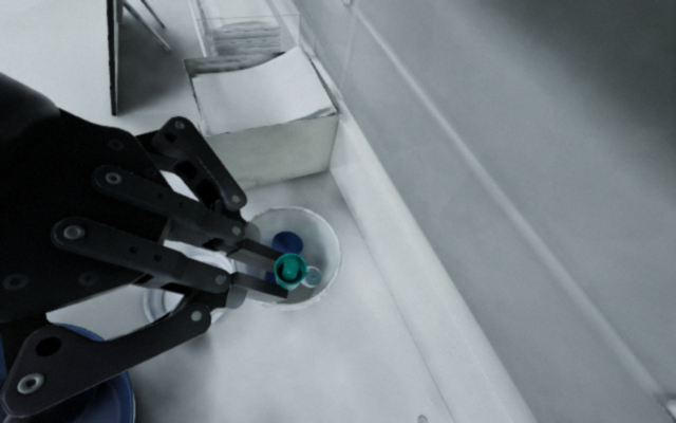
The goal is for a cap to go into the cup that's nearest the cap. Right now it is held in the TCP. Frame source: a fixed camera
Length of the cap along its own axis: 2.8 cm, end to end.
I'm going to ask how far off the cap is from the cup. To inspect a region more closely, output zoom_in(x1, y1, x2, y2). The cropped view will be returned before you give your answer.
zoom_in(110, 60, 470, 420)
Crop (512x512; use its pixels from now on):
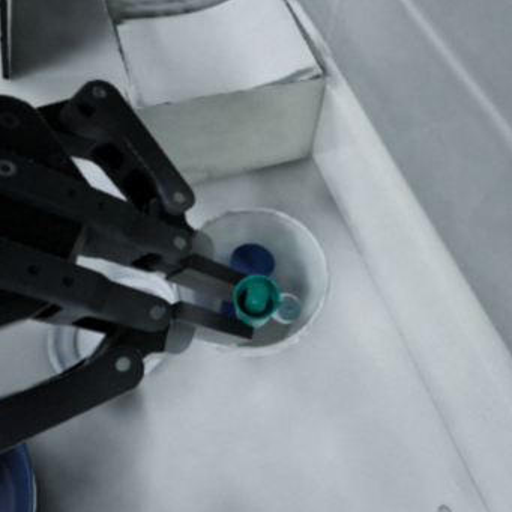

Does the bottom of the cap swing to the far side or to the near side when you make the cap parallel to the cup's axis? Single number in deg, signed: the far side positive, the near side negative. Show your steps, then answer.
If it were straight, the cap would be seen about 14° from end-on
It's seen about 15° from end-on
Its back end leans 15 - 14 = 1° to the far side, so its bottom points to the near side
Answer: 1

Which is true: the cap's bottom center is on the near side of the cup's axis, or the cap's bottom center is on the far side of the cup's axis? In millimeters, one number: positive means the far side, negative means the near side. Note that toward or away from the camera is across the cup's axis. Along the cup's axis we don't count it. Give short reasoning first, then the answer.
Bottom at [253, 311], cup at [254, 272]
Gap along the axis ≈ 35.1 mm
Pushed straight in, it lands at [253, 327]
Its miss has a component of 54.8 px to the near side
Scale that way ≈ 1.74 px/mm
Offset = 54.8 / 1.74 = 31.5 mm
Answer: -31.5

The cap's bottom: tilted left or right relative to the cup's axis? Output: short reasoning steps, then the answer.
Bottom at [253, 311]
20 mm back along its center line: [256, 298]
If it were straight, that would be at [253, 299]
The difference has a component of 3.9 px right
At about 2.45 px/mm, that's 3.9 / 2.45 = 1.6 mm
Its back end leans asin(1.6 / 20) = 5° that way, so its bottom points left
Answer: left
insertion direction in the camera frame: [-0.16, 0.48, 0.86]
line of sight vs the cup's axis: 20 degrees
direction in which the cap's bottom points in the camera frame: [-0.24, 0.49, 0.84]
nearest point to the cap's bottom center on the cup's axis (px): [253, 248]
